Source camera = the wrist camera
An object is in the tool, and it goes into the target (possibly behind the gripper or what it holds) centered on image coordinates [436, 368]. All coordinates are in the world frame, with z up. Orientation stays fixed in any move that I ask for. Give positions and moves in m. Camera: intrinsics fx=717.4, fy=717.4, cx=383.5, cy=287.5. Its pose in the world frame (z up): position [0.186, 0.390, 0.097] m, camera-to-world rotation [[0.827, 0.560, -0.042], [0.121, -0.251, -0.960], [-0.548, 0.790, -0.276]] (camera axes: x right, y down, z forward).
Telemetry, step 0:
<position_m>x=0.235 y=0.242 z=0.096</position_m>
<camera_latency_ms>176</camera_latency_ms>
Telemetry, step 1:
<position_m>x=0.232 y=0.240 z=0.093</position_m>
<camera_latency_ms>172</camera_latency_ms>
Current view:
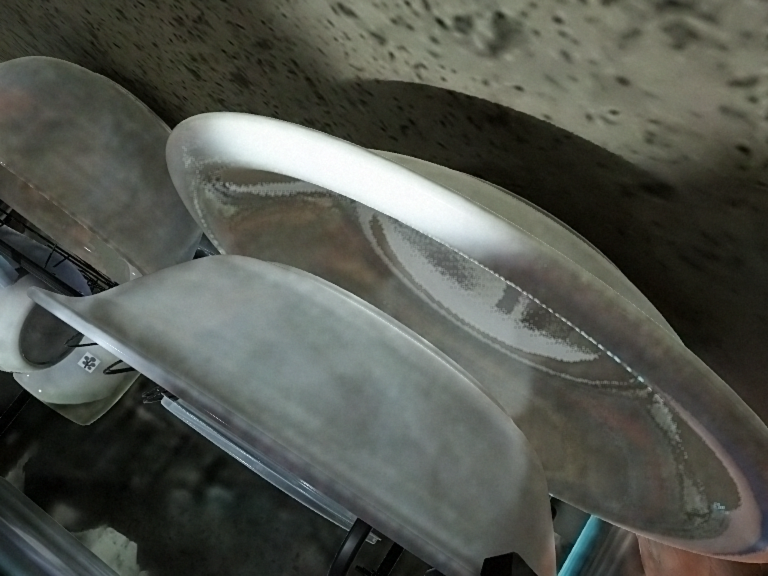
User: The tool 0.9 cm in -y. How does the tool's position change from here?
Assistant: x=0.000 y=-0.009 z=0.000
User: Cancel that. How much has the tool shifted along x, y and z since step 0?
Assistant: x=-0.003 y=-0.002 z=-0.003
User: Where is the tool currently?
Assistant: x=0.232 y=0.240 z=0.093
